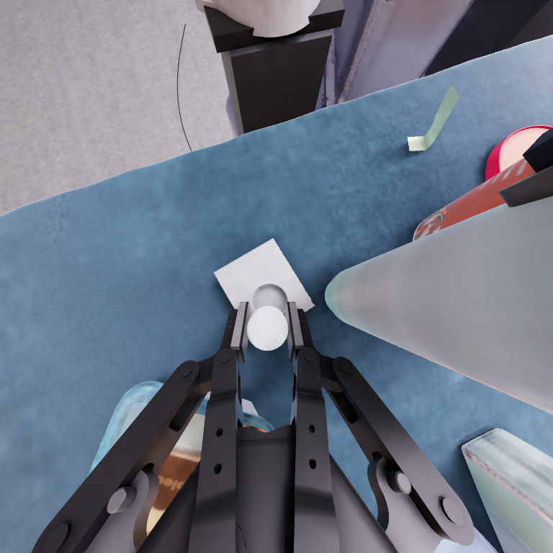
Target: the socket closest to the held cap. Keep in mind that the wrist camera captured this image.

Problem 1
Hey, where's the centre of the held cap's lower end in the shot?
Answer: (267, 324)
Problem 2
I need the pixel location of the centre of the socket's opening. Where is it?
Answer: (269, 301)
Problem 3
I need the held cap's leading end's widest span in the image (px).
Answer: 38
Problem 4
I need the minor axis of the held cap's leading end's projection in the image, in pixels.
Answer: 37
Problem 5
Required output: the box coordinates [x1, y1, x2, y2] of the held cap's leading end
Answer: [249, 305, 286, 344]
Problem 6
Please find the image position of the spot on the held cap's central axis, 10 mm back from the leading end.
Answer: (267, 327)
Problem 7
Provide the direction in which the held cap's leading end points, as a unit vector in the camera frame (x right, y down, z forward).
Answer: [-0.04, 0.10, 0.99]
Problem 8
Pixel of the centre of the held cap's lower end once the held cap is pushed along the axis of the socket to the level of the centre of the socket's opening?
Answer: (268, 321)
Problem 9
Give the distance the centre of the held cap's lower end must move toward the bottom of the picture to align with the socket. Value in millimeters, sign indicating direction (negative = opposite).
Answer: -17.7
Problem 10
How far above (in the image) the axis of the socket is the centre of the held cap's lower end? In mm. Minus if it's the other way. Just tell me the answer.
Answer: -17.7
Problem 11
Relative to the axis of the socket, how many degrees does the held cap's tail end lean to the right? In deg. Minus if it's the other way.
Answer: 1
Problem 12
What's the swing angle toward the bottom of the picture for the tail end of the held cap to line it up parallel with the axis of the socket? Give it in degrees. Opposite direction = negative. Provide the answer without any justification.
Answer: 0
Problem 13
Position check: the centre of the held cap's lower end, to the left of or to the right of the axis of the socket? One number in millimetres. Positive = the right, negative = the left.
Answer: -1.2
